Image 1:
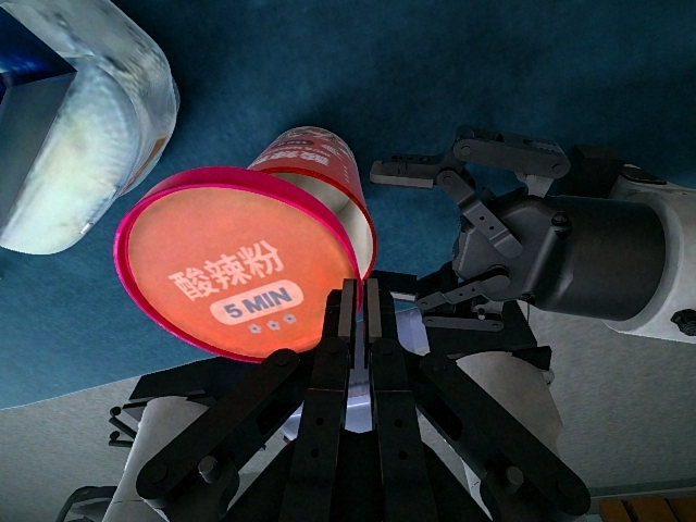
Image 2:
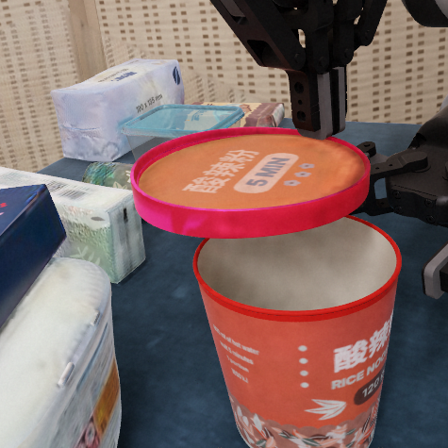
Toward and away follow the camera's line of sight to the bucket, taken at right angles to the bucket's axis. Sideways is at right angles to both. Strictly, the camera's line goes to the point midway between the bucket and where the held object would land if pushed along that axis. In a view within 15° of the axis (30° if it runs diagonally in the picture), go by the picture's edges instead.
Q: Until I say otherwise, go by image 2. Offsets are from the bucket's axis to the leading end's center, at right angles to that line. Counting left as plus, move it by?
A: -21 mm
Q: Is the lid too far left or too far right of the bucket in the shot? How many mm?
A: Left, 21 mm
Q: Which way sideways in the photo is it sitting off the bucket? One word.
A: left
